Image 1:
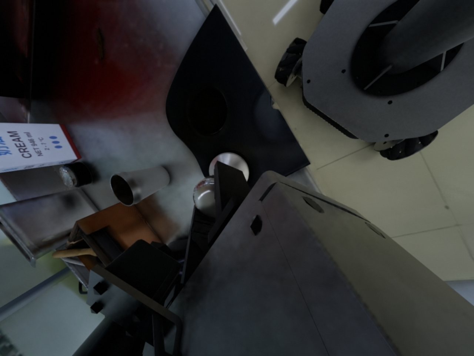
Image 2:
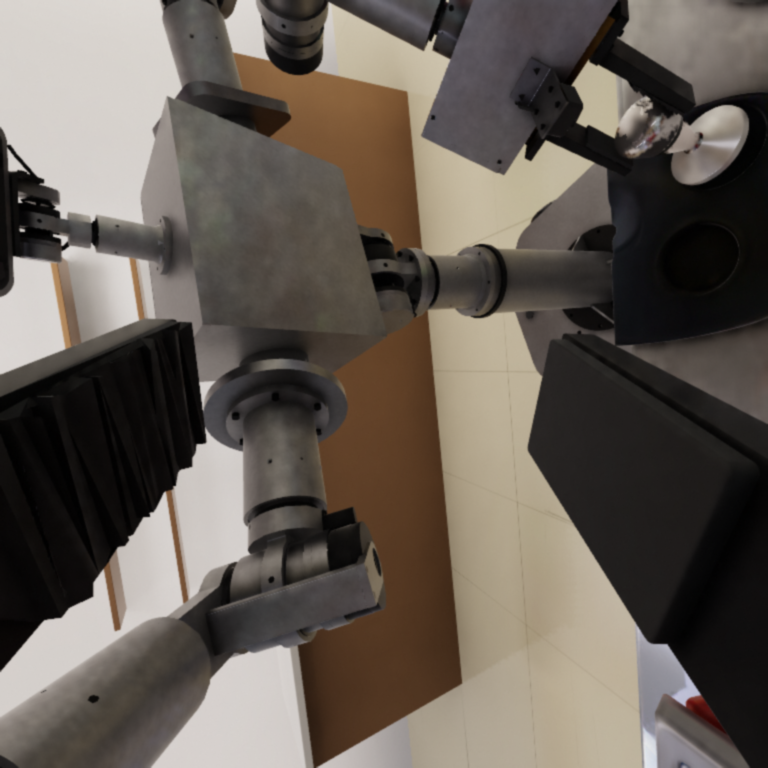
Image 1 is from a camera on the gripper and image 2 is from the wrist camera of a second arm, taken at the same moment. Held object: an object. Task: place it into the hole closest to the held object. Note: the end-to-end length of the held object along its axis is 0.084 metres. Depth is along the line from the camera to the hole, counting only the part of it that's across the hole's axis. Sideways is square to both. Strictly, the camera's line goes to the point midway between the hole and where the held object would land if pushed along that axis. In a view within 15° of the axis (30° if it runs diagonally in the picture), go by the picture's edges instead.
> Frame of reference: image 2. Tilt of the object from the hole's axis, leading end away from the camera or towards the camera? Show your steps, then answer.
If it were straight, the object would be seen about 29° from end-on
It's seen about 43° from end-on
Its rear end leans 43 - 29 = 14° away from the camera, so its leading end points towards the camera
Answer: towards

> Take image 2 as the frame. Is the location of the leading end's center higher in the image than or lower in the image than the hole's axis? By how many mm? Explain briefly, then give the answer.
Leading end at (709,147), hole at (715,148)
Gap along the axis ≈ 9.0 mm
Pushed straight in, it lands at (714,148)
Its miss has a component of 0.7 px down in the image
Scale that way ≈ 1.57 px/mm
Offset = 0.7 / 1.57 = 0.4 mm
Answer: 0.4 mm lower
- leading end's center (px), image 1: (229,172)
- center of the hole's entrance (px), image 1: (231,170)
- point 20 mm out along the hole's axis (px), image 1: (225,174)
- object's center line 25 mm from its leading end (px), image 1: (225,178)
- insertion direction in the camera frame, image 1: [0.37, -0.32, 0.87]
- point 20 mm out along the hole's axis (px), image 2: (702,145)
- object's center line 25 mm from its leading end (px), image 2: (687,141)
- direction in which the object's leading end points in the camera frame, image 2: [0.96, 0.04, 0.27]
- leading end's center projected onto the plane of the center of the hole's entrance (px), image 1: (231,170)
